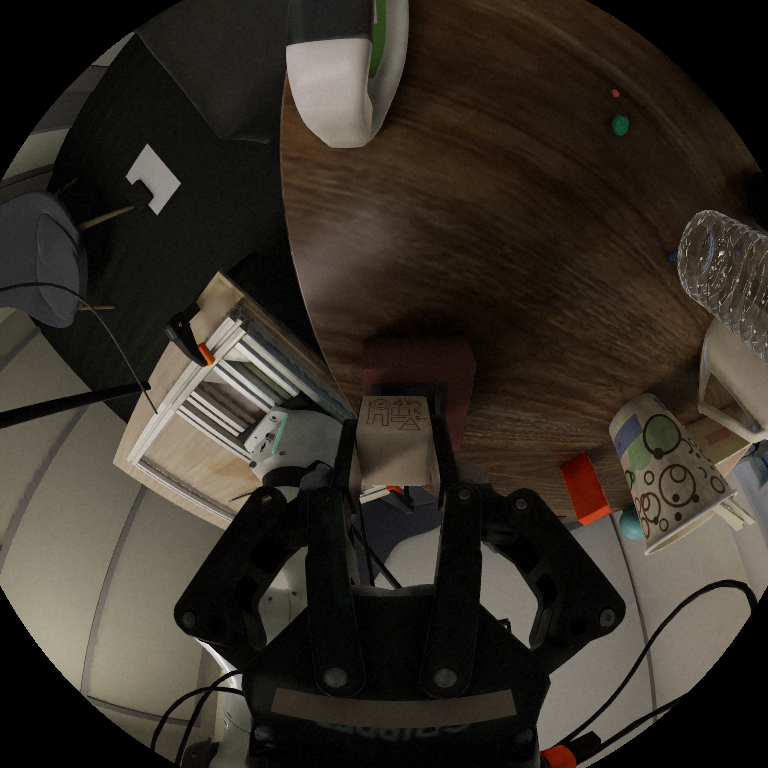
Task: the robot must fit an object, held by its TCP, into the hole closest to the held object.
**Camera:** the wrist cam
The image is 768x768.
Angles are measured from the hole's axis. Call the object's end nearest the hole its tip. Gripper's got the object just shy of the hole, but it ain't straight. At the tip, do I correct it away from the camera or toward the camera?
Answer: Toward

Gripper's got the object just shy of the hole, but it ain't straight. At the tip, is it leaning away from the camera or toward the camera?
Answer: Away

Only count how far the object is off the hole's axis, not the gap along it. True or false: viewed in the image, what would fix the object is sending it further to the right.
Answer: True

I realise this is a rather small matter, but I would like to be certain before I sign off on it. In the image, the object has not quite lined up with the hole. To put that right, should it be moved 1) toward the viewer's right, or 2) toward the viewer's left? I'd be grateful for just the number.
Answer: 1

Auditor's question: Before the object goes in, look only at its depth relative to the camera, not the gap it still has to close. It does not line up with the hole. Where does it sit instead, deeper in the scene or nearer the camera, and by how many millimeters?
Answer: Nearer the camera, 2.4 mm

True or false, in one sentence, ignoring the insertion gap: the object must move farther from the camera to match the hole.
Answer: True, it must move farther from the camera.

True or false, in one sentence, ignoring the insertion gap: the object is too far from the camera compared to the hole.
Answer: False, it is not too far from the camera.
